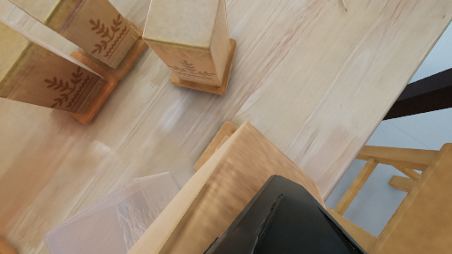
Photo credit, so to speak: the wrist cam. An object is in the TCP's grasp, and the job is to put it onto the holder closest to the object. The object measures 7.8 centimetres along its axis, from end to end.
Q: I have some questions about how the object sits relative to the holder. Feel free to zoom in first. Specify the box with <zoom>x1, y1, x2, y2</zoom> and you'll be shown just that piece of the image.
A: <zoom>120, 24, 350, 254</zoom>
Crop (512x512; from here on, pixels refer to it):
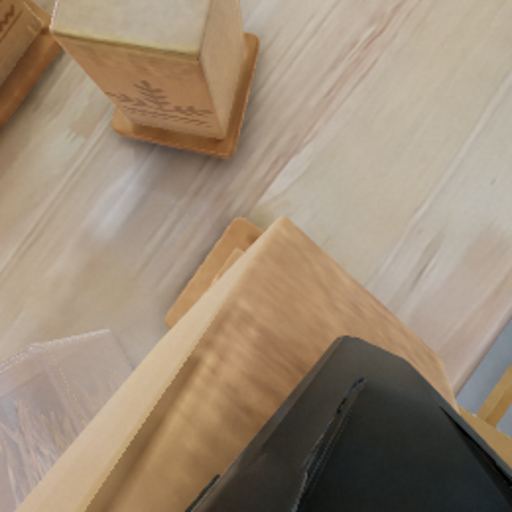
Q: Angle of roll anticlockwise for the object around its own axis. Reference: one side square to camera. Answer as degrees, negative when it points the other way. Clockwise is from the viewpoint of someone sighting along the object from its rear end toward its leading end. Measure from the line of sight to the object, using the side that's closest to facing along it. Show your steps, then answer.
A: Across its leading end, its midline runs from [215, 282] to [364, 420]
Square to the camera, that would run from [194, 322] to [392, 382]
So it's rolled about 29° clockwise
=> -29
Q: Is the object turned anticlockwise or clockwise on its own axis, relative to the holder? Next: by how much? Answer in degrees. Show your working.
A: Across its leading end, its midline runs from [215, 282] to [364, 420]
Matched to the holder, that would run from [206, 293] to [375, 410]
So it's rolled about 9° clockwise
=> Clockwise, 9°
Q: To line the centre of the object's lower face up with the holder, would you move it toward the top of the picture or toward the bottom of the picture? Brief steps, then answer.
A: Leading end at [289, 351], holder at [248, 317]
Gap along the axis ≈ 43.0 mm
Pushed straight on, it lands at [283, 328]
Its miss has a component of 10.5 px toward the bottom of the picture
Scale that way ≈ 3.36 px/mm
Offset = 10.5 / 3.36 = 3.1 mm
=> Up
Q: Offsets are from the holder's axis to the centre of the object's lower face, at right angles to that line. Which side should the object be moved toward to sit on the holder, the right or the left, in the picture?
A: left
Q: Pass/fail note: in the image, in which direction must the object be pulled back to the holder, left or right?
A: Left
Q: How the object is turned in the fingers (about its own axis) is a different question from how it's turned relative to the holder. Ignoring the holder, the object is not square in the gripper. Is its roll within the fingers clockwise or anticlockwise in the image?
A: Clockwise
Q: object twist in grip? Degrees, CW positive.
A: +7°
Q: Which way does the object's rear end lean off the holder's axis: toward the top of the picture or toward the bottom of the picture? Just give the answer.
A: Down
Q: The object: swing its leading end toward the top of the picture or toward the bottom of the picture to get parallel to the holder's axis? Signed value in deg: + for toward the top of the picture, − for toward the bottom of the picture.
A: -19
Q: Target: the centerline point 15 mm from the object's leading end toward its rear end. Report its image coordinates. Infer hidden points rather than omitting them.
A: [279, 391]
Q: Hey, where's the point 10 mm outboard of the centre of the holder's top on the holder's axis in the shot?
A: [247, 320]
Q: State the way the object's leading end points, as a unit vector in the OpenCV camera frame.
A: [0.23, -0.24, 0.94]
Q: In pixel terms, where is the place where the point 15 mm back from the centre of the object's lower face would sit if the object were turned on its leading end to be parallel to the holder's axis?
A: [293, 364]
